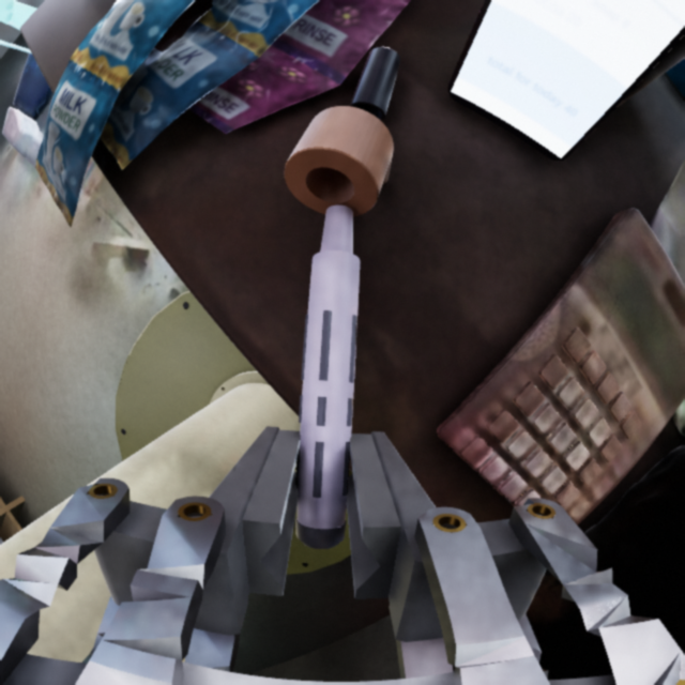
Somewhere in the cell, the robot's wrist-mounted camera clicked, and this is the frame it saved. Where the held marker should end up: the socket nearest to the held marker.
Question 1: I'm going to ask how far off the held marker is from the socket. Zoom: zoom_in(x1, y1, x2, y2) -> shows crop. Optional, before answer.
zoom_in(140, 120, 440, 420)
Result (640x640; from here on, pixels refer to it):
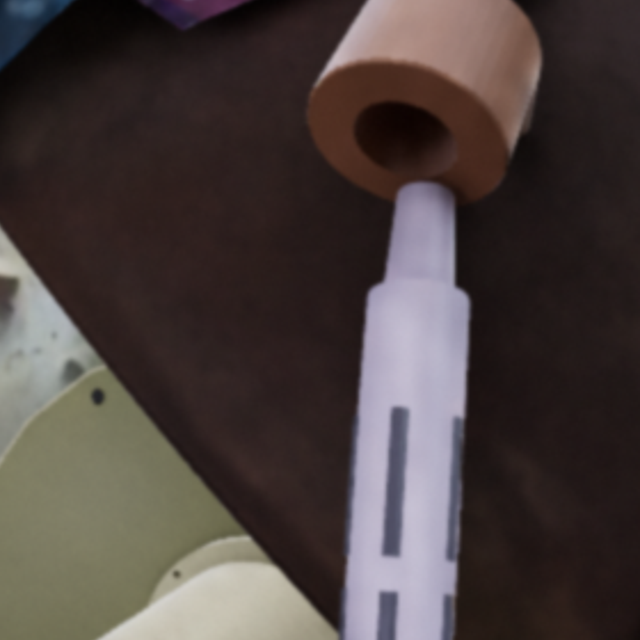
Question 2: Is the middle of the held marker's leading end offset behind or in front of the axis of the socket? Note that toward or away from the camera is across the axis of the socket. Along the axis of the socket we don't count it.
behind
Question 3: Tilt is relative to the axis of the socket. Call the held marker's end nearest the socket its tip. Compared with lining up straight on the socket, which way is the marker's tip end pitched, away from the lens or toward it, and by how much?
Toward the lens, 6°
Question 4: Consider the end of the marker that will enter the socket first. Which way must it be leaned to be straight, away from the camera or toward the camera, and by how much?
Away from the camera, 6°
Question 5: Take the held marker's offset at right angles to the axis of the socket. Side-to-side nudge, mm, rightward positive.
-7.1 mm
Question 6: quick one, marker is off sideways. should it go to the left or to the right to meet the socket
to the left
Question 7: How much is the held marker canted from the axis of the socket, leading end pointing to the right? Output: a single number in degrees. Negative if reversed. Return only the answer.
-15
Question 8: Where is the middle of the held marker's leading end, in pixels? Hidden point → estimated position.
[425, 196]
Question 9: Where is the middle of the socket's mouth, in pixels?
[404, 141]
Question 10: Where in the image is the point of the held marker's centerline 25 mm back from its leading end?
[416, 326]
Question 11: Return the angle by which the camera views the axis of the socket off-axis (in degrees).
49
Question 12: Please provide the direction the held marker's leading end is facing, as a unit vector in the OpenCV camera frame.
[0.06, -0.99, 0.15]
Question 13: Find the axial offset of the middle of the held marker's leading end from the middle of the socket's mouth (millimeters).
1.8
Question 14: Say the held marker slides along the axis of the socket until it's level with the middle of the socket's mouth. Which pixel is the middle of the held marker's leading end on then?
[428, 189]
